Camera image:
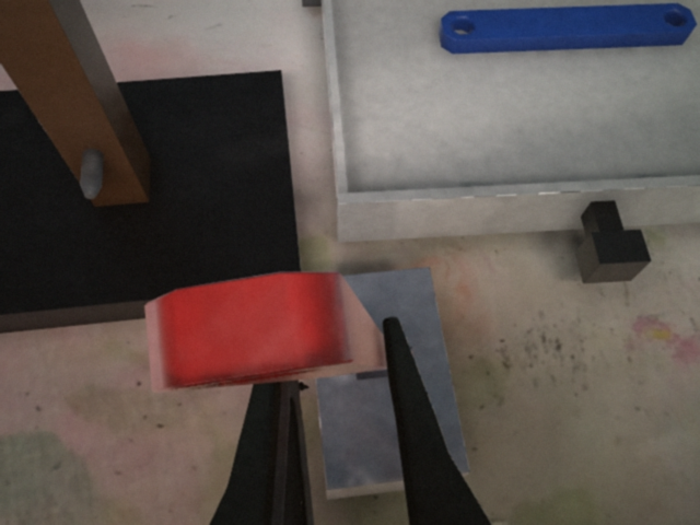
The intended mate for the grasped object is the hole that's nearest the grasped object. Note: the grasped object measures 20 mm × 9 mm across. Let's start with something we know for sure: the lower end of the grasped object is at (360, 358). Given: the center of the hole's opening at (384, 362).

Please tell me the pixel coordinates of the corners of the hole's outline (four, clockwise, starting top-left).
(353, 352), (412, 346), (417, 373), (356, 380)
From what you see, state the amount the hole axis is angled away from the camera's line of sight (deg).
18°
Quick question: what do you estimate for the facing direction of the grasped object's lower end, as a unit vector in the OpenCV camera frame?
[0.09, 0.17, 0.98]
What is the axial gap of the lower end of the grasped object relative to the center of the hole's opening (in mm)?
3.4 mm
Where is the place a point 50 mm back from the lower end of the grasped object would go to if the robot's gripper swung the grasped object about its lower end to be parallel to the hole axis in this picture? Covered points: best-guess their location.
(368, 302)
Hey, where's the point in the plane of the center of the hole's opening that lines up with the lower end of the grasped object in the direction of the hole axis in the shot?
(360, 361)
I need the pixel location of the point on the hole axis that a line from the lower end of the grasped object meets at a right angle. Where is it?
(385, 359)
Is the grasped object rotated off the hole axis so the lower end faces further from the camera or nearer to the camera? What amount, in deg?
Further, 17°
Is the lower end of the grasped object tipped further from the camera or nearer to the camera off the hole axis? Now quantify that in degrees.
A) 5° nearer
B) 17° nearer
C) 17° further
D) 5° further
C
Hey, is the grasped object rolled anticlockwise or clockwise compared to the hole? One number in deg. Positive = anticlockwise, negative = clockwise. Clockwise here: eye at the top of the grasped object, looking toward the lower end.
1
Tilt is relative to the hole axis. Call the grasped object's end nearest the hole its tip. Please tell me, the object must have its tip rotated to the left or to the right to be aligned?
To the left.
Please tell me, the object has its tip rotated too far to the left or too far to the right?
Too far to the right.
